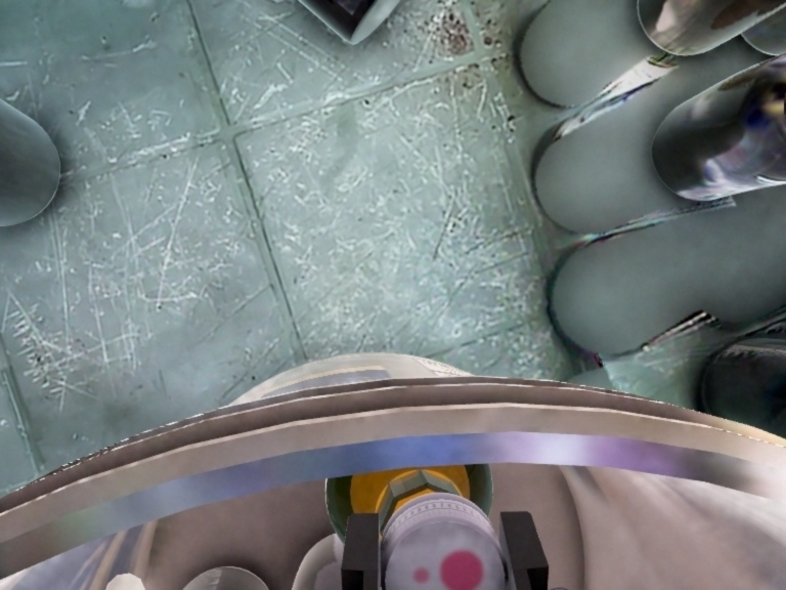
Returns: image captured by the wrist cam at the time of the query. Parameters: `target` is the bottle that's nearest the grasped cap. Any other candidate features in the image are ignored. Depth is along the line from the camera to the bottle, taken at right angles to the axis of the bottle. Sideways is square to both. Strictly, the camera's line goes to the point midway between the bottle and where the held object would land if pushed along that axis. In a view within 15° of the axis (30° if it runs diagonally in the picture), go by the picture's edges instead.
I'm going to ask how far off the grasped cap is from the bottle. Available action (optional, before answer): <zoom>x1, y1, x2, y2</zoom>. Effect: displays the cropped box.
<zoom>300, 360, 530, 590</zoom>
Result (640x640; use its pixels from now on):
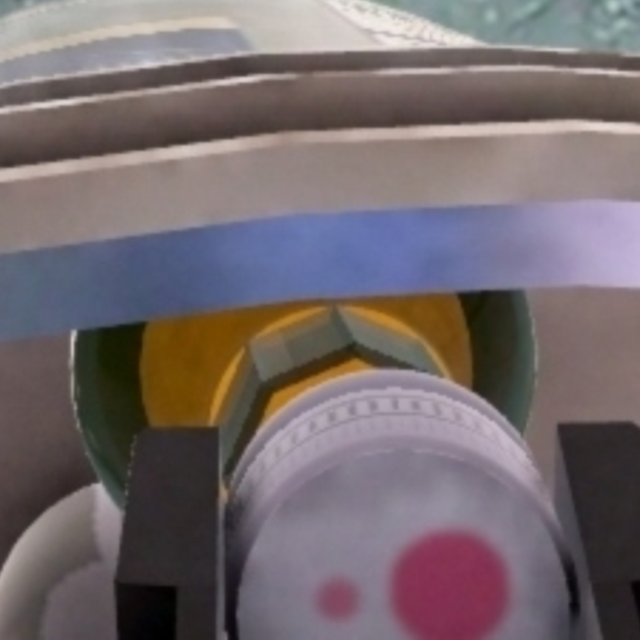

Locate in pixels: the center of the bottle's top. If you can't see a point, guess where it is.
[353, 475]

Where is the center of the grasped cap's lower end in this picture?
[387, 532]

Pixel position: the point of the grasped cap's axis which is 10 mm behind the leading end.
[395, 575]

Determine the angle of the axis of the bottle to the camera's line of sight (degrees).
19

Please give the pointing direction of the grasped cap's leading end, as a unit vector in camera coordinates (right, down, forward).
[-0.01, -0.01, 1.00]

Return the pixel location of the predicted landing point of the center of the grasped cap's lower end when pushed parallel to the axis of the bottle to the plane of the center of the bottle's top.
[382, 521]

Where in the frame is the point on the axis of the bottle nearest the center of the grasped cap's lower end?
[357, 485]

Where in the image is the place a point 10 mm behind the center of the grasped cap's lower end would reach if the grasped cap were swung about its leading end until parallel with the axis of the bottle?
[406, 573]

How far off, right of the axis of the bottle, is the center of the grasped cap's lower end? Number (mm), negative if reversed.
1

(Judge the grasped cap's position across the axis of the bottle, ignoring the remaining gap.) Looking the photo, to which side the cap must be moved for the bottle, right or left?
Left

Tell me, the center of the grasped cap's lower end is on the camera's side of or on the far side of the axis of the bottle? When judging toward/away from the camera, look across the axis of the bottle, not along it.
far side

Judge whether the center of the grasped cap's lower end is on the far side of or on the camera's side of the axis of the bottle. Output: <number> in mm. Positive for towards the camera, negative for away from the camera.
-5

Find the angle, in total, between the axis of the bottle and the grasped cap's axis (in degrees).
5

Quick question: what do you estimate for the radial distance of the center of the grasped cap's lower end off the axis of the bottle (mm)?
5
